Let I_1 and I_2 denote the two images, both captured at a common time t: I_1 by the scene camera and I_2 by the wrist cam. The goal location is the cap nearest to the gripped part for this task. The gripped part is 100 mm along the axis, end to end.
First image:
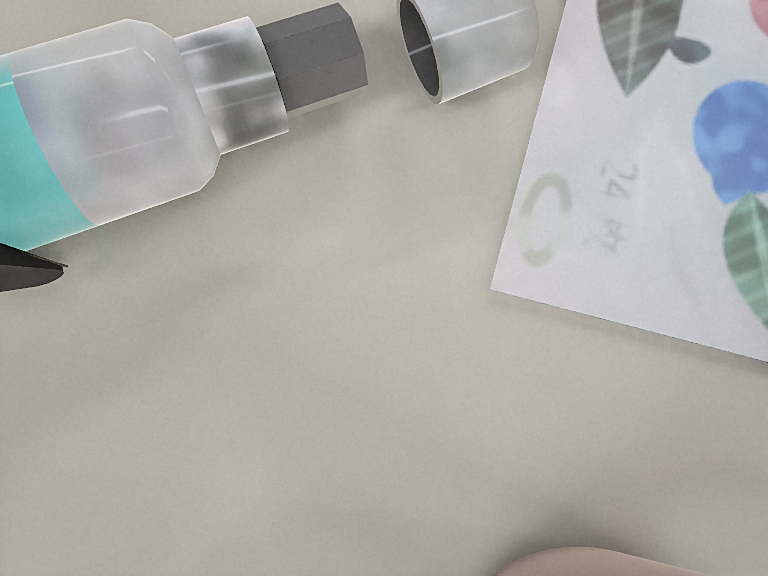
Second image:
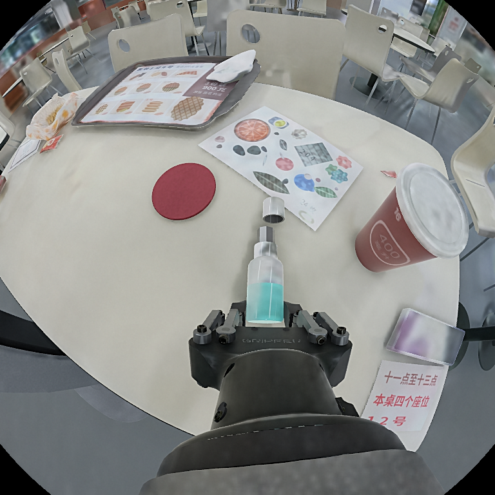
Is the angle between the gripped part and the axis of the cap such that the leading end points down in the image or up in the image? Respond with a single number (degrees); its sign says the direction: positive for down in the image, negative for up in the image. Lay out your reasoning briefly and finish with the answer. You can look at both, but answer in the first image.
Leading end at (350, 49)
50 mm back along its center line: (132, 119)
If it were straight, that would be at (142, 132)
The difference has a component of 14.7 px up in the image
At about 5.0 px/mm, that's 14.7 / 5.0 = 2.9 mm
Its rear end leans asin(2.9 / 50) = 3° that way, so its leading end points down in the image
Answer: 3
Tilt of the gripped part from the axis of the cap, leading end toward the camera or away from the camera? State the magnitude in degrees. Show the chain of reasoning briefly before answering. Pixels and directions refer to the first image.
Leading end at (350, 49)
50 mm back along its center line: (132, 119)
If it were straight, that would be at (142, 132)
The difference has a component of 4.9 px toward the camera
At about 0.96 px/mm, that's 4.9 / 0.96 = 5.1 mm
Its rear end leans asin(5.1 / 50) = 6° that way, so its leading end points away from the camera
Answer: away, 6 deg
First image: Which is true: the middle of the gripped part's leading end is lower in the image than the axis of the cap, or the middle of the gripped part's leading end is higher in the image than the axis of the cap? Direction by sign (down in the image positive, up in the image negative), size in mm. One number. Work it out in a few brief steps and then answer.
Leading end at (350, 49), cap at (418, 48)
Gap along the axis ≈ 13.1 mm
Pushed straight in, it lands at (403, 28)
Its miss has a component of 24.2 px up in the image
Scale that way ≈ 4.79 px/mm
Offset = 24.2 / 4.79 = 5.1 mm
Answer: -5.1
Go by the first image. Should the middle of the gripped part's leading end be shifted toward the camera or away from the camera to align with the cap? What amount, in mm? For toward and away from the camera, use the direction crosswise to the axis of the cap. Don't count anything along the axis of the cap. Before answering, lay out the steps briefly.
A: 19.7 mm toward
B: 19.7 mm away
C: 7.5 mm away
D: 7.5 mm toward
The first image: leading end at (350, 49), cap at (418, 48)
The second image: leading end at (265, 230), cap at (273, 219)
Let g be the gap along the axis, d the offset away from the first image's camera, and s the offset downward in the first image
s ≈ -5.1 mm
In the first image it looks 14.5 mm out along the axis: 0.97 g + 0.25 d = 14.5
In the second image it looks -8.7 mm across the axis (right is positive): -0.64 d + 0.77 s = -8.7
Solving: g = 13.0 mm, d = 7.5 mm
Answer: D
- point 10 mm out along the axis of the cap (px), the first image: (376, 65)
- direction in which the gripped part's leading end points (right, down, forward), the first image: [0.91, -0.37, 0.17]
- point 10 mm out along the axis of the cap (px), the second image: (273, 227)
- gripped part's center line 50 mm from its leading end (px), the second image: (265, 273)
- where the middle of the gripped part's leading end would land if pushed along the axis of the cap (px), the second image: (266, 219)
